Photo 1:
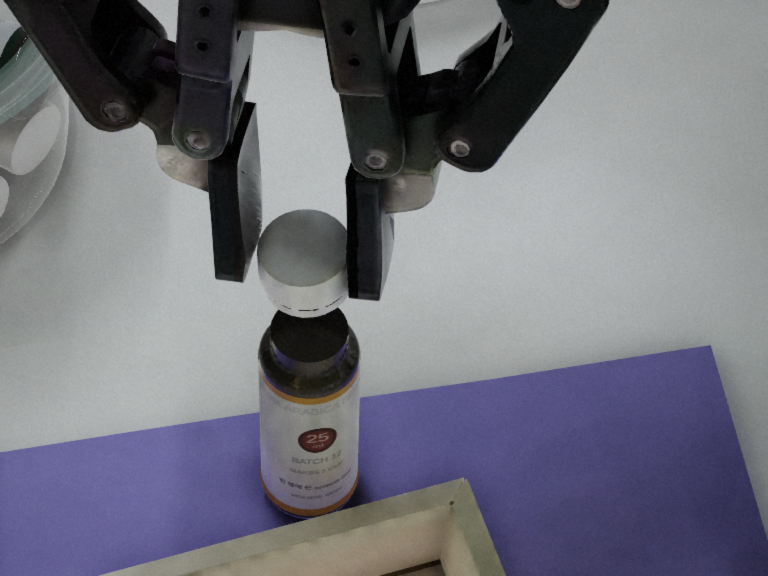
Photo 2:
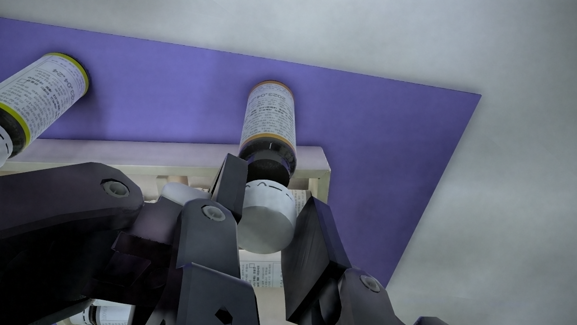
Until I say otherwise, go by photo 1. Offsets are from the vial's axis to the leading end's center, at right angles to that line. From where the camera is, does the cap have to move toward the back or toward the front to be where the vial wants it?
front
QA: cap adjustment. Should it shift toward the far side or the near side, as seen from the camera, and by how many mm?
Near side, 2 mm
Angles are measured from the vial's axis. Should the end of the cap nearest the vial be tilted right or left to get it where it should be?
left
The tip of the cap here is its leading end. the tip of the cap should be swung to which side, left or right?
left
